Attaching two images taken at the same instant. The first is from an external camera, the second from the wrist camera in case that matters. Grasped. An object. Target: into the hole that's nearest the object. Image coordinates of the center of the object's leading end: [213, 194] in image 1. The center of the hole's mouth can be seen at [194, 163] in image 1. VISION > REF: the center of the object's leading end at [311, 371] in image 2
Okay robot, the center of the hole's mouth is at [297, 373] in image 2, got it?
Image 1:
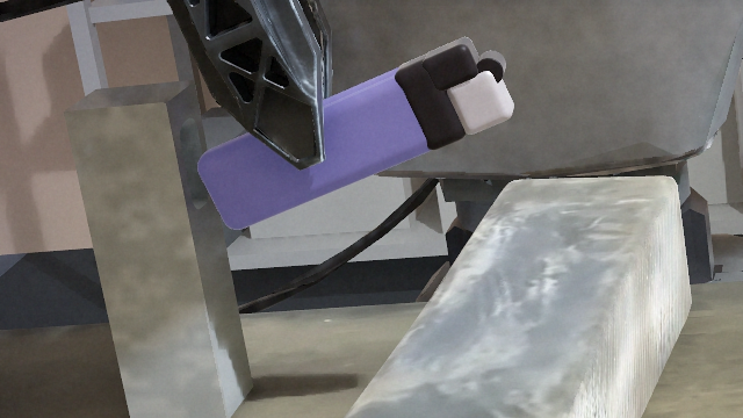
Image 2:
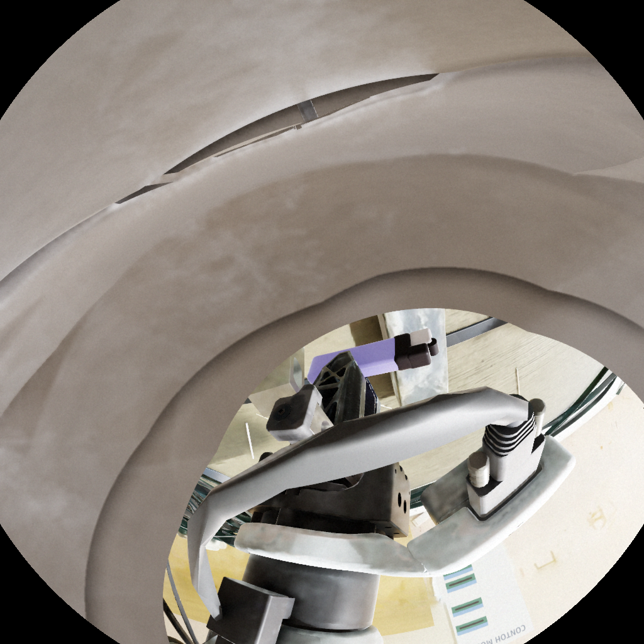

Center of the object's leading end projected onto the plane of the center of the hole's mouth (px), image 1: [189, 196]
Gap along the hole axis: 6.6 mm
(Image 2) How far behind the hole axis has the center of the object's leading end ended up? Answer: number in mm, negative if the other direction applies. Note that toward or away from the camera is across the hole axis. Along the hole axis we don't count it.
9.8
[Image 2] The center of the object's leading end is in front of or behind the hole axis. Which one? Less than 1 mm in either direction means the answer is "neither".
Behind
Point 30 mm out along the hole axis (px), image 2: [342, 358]
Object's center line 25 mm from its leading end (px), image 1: [297, 158]
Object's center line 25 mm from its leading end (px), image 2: [345, 364]
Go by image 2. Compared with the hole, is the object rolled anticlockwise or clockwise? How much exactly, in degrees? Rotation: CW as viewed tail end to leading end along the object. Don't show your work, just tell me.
Anticlockwise, 1.3°
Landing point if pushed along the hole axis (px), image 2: [302, 374]
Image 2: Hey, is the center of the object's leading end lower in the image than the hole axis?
Yes
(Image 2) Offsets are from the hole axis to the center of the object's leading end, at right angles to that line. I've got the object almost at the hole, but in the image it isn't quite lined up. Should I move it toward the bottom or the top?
top
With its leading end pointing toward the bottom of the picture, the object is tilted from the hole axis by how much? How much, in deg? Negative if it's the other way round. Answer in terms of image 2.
-6.1
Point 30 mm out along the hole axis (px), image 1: [302, 154]
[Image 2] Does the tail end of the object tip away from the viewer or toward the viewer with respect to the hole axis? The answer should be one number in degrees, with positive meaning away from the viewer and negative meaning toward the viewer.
-16.4
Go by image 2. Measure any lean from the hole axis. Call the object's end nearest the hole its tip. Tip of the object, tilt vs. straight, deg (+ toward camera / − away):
-16.4°
